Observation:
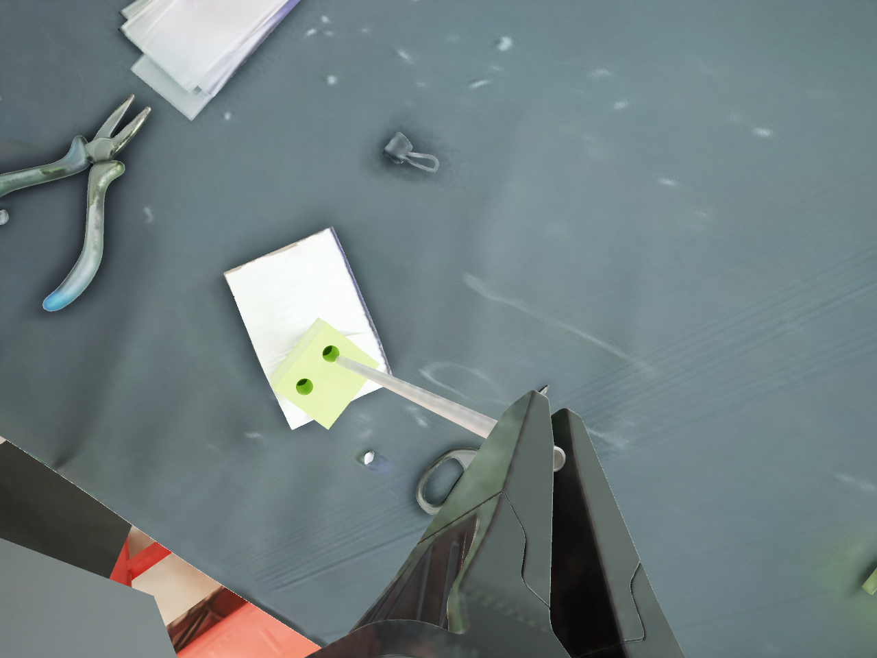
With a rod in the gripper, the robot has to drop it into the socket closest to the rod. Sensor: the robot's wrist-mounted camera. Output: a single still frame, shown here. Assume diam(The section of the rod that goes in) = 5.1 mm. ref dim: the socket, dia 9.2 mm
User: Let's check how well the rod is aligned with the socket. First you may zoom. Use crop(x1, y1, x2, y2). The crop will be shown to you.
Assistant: crop(290, 310, 390, 410)
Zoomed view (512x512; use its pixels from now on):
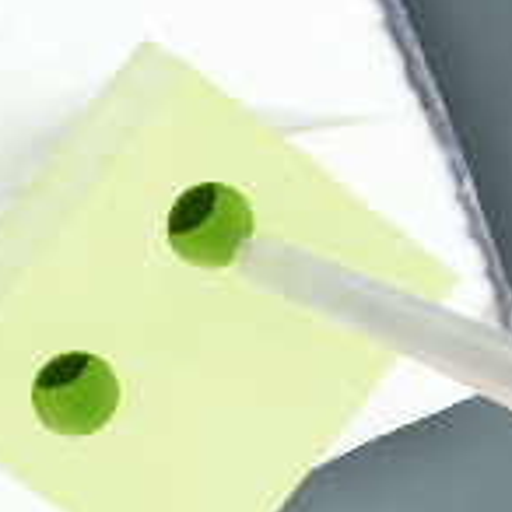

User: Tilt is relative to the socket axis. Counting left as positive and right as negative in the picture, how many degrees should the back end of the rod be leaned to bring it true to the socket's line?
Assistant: 3°

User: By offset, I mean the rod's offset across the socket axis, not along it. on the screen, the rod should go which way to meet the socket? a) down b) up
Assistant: b

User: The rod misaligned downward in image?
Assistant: Yes

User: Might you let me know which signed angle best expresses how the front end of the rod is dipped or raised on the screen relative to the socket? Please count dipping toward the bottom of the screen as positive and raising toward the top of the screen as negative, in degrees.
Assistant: +2°

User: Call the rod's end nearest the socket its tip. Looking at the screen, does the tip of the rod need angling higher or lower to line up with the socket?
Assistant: Higher

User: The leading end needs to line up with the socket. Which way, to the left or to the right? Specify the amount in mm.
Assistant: left, 3 mm
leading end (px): x=257, y=258
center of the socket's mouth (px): x=210, y=225
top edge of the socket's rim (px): x=210, y=181
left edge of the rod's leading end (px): x=232, y=259
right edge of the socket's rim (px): x=255, y=224
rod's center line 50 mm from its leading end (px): x=360, y=306
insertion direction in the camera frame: [-0.28, -0.08, 0.96]
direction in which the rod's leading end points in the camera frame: [-0.32, -0.04, 0.95]
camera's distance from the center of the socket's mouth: 36.9 cm

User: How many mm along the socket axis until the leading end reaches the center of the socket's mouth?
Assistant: Hard to tell when looking along the axis: roughly 0 to 35 mm. A side view would settle it.
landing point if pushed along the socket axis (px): x=242, y=245
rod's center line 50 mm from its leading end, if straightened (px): x=335, y=328
